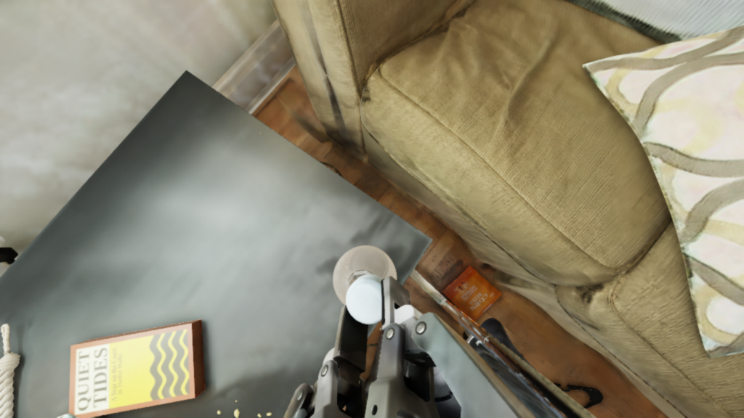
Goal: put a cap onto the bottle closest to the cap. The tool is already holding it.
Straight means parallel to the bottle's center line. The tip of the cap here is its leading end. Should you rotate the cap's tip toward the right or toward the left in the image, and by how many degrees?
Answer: Toward the left, 9°

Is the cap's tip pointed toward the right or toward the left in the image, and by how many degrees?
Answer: Toward the right, 9°

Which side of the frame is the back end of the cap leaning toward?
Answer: Left

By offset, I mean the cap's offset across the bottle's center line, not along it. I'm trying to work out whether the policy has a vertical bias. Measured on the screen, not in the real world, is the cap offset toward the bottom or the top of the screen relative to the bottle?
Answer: Bottom

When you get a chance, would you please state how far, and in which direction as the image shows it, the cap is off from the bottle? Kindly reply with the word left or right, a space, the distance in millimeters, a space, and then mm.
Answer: right 7.0 mm

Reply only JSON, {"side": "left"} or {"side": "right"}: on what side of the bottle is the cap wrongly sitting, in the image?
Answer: {"side": "right"}

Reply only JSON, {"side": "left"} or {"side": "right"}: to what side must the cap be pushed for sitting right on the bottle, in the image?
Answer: {"side": "left"}

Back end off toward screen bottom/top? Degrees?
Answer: Toward screen bottom, 6°

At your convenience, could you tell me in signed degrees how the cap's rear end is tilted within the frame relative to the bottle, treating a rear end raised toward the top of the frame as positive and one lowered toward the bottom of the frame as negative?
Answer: -6°
